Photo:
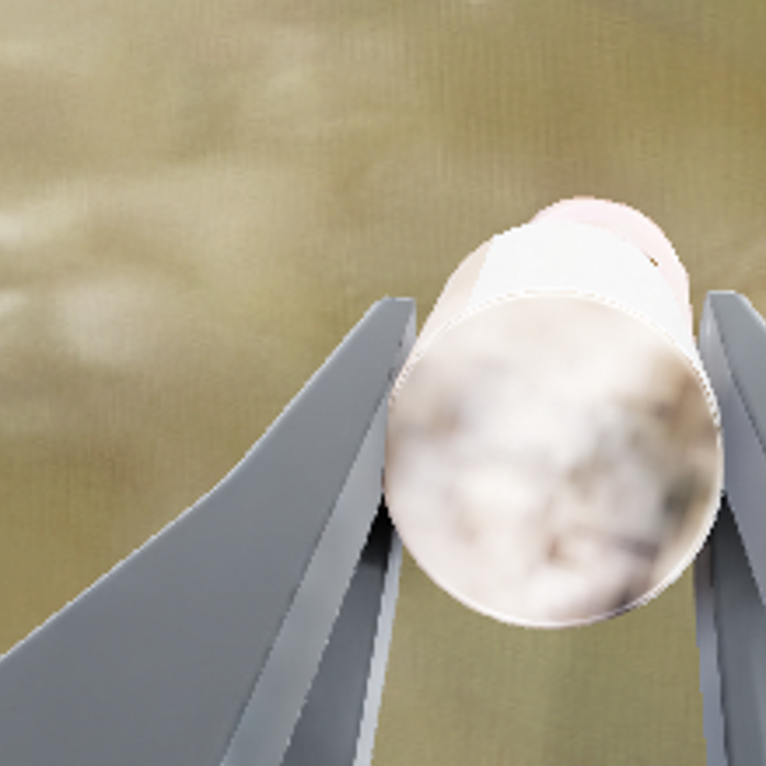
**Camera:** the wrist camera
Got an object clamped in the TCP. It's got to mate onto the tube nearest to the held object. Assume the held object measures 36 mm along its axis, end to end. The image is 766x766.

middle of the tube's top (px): [603, 314]
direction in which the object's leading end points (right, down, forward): [0.03, -0.03, 1.00]

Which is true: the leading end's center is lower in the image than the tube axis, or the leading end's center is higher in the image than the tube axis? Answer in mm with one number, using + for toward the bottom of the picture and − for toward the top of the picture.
2.1

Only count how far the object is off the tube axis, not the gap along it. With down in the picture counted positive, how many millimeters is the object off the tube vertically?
2.1 mm
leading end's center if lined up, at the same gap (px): [609, 325]
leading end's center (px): [557, 346]
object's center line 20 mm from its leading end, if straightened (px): [559, 374]

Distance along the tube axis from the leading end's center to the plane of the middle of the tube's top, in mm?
Hard to tell from nearly end-on: probably 2 to 18 mm. A look from the side would help.

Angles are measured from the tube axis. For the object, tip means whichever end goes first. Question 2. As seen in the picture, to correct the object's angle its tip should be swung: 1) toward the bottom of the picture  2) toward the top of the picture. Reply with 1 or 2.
1
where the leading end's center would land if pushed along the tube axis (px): [556, 333]
